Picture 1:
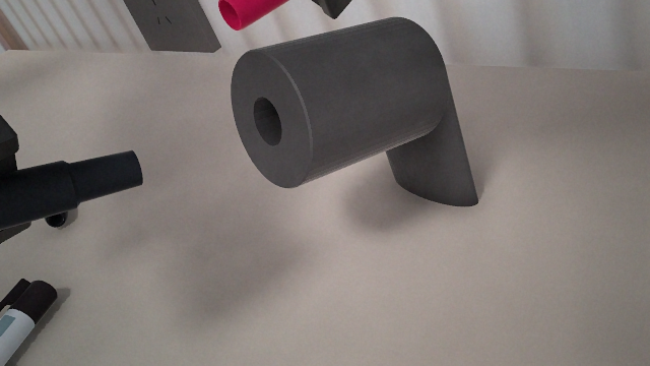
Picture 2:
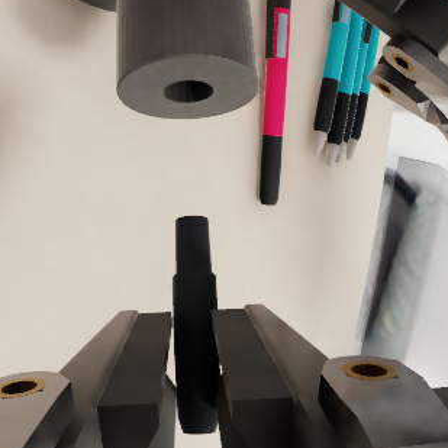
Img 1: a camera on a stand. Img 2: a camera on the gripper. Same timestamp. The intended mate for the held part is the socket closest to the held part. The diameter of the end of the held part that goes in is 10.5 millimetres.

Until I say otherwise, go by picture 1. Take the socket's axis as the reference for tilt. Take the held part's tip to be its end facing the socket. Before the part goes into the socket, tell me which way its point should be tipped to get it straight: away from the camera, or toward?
Away
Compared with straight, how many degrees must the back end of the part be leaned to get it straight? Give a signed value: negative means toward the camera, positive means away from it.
-3°
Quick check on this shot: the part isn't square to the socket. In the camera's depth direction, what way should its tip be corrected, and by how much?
Away from the camera, 3°
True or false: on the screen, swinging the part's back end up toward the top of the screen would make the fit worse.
True
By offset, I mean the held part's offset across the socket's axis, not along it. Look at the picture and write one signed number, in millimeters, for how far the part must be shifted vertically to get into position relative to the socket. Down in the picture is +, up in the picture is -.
-0.9 mm
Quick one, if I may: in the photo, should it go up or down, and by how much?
Up, 0.9 mm
